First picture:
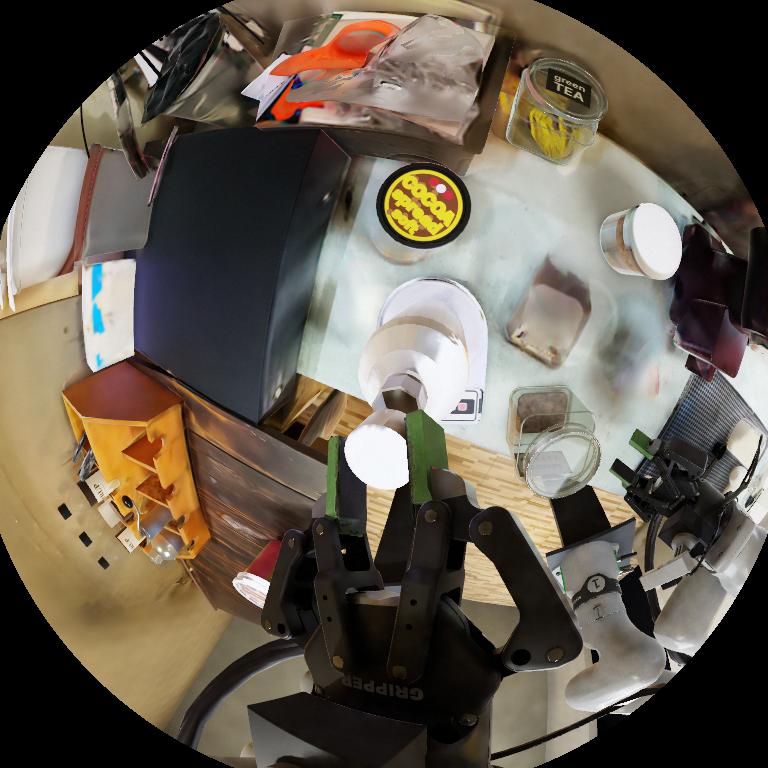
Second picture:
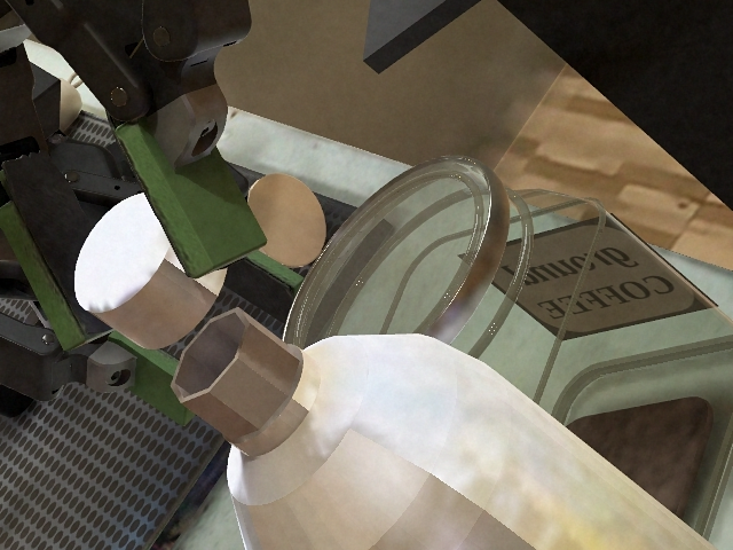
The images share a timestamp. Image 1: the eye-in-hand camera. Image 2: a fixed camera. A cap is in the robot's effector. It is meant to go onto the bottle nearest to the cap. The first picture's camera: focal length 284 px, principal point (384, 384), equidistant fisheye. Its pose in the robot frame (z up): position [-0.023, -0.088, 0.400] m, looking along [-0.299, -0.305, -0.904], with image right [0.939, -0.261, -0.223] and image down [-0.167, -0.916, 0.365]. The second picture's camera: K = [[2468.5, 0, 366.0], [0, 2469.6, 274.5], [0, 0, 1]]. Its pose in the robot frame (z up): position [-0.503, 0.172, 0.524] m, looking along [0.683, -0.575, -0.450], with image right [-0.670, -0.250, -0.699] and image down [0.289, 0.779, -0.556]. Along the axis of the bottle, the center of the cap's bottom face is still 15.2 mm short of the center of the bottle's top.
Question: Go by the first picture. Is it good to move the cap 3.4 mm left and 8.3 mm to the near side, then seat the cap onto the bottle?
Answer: Not yet. Tilt the cap's back end 9 degrees right and 2 degrees to the far side, pivoting on its leading end. Then make that move, and slide it straight on.
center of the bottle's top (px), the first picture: (396, 410)
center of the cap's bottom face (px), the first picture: (392, 440)
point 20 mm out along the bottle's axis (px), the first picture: (388, 429)
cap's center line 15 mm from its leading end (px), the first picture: (381, 455)
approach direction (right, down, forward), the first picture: [0.22, -0.36, 0.90]
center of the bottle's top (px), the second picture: (209, 354)
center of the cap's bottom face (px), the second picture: (177, 289)
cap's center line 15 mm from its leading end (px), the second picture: (134, 258)
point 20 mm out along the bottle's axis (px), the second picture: (148, 309)
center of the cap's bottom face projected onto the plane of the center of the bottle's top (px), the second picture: (223, 323)
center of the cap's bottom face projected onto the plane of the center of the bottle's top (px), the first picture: (398, 425)
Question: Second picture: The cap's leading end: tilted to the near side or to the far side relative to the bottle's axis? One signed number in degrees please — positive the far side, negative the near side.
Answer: 9
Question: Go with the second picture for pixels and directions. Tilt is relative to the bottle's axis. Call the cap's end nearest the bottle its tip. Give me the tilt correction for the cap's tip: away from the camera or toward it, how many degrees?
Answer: Toward the camera, 9°
